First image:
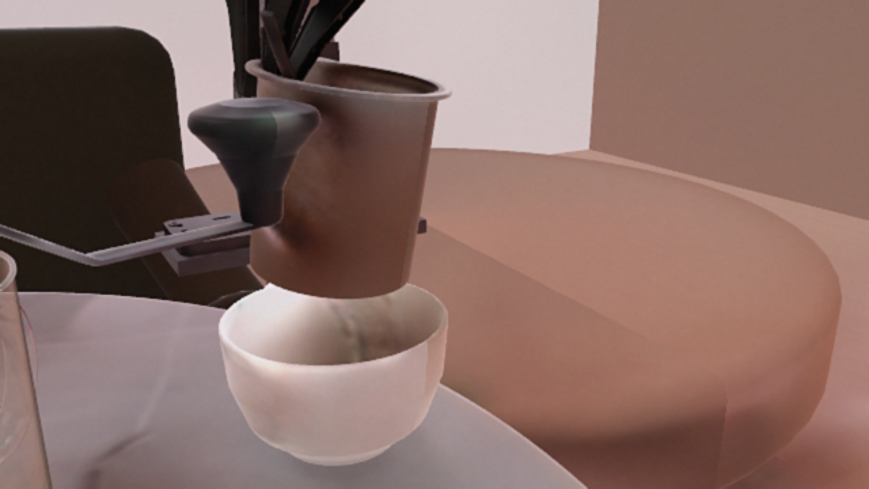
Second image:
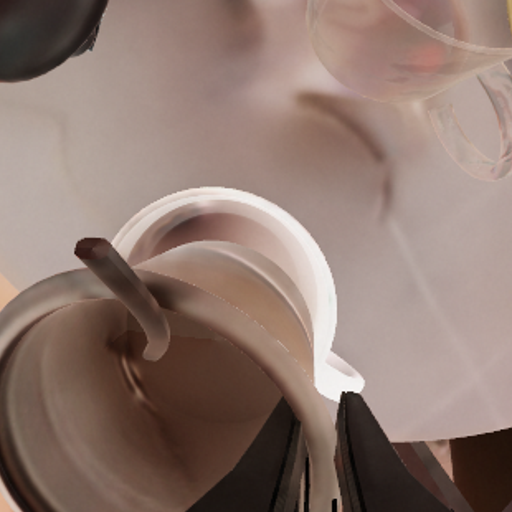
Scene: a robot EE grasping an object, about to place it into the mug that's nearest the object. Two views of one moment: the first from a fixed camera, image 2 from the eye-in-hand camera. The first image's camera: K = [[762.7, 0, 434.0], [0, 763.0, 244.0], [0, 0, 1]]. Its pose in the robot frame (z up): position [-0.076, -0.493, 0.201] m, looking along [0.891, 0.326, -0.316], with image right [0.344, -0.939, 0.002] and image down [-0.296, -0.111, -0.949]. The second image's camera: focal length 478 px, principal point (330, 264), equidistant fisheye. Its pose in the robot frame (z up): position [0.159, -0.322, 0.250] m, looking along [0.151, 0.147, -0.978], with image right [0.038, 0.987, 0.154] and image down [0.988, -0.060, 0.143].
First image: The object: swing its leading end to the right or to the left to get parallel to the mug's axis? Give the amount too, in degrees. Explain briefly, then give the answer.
Leading end at (331, 266)
50 mm back along its center line: (342, 157)
If it were straight, that would be at (326, 155)
The difference has a component of 16.0 px to the right
At about 2.37 px/mm, that's 16.0 / 2.37 = 6.8 mm
Its rear end leans asin(6.8 / 50) = 8° that way, so its leading end points to the left
=> 8° right
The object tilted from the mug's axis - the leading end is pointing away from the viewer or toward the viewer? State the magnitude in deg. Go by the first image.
2° away
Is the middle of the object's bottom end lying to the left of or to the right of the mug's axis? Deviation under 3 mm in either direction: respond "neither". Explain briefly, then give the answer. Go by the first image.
Leading end at (331, 266), mug at (335, 315)
Gap along the axis ≈ 21.8 mm
Pushed straight in, it lands at (333, 311)
Its miss has a component of 1.8 px to the left
Scale that way ≈ 2.23 px/mm
Offset = 1.8 / 2.23 = 0.8 mm
=> neither
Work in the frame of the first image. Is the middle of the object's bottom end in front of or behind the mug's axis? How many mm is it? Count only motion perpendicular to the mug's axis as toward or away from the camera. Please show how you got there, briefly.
The first image: leading end at (331, 266), mug at (335, 315)
The second image: leading end at (215, 337), mug at (212, 314)
Let g be the gap along the axis, d the offset away from the first image's camera, and s the offset to the right in the first image
s ≈ -0.8 mm
In the first image it looks 21.7 mm out along the axis: 0.92 g + 0.4 d = 21.7
In the second image it looks 3.8 mm across the axis (right is positive): 0.79 d - 0.62 s = 3.8
Solving: g = 21.8 mm, d = 4.2 mm
=> 4.2 mm behind
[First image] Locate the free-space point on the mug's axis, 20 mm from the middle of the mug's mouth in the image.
(333, 273)
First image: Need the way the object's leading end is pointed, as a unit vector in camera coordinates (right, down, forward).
[-0.14, 0.93, 0.33]
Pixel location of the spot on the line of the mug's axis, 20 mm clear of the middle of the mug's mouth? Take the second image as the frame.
(208, 328)
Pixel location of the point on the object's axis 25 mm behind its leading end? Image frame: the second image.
(199, 364)
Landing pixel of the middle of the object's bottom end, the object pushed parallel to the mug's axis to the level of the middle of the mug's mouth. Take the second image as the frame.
(220, 322)
